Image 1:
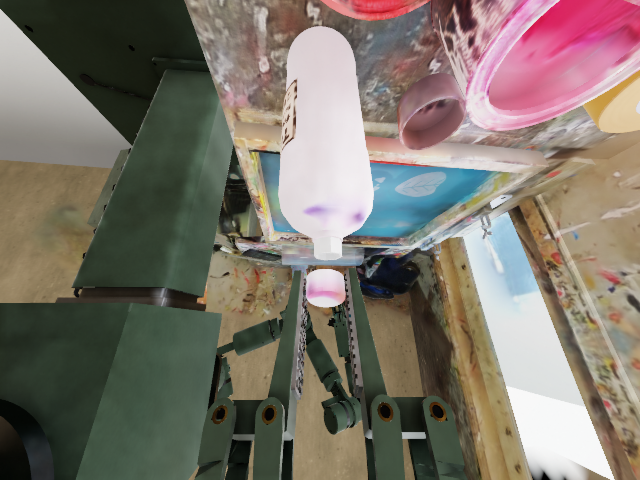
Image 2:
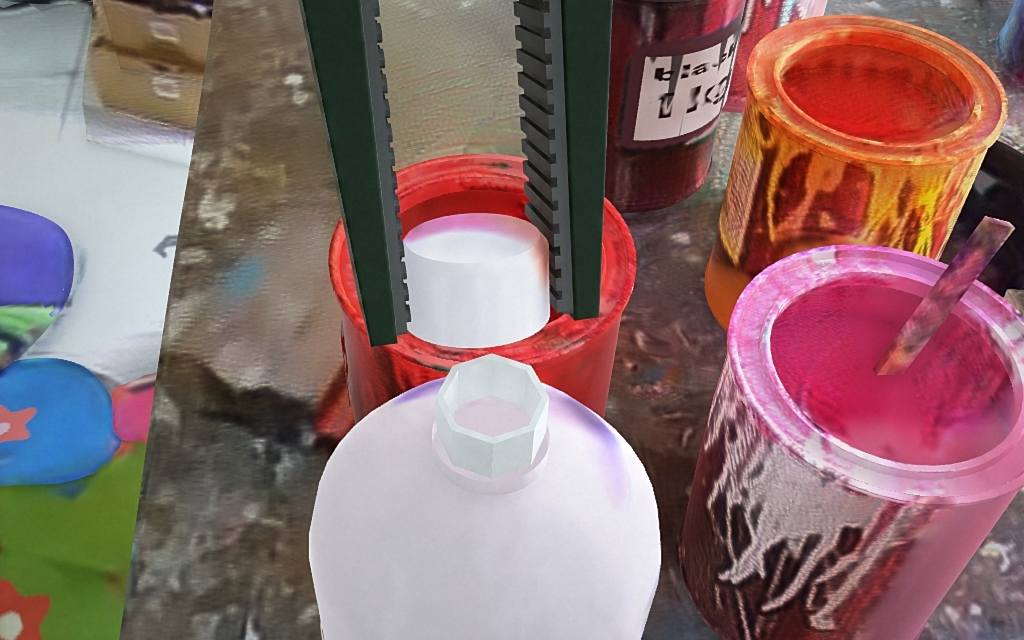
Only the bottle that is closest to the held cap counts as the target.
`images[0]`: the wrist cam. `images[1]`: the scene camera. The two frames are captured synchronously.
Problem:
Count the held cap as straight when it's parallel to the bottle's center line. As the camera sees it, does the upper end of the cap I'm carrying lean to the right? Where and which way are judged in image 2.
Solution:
No
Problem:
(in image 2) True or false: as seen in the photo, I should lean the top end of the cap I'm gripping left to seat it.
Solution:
False
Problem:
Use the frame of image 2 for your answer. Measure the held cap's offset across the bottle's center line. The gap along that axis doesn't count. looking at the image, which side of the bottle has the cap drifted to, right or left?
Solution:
left
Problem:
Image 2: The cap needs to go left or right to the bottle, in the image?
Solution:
Right
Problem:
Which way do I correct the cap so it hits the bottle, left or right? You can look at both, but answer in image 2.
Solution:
right
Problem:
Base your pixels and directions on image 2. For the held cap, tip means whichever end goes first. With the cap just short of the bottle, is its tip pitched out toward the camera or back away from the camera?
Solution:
Out toward the camera
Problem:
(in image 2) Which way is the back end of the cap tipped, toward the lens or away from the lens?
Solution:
Away from the lens
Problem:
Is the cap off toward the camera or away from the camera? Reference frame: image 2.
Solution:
away from the camera
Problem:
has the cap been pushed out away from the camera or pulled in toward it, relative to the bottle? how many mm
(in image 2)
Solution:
pushed out away from the camera, 5 mm
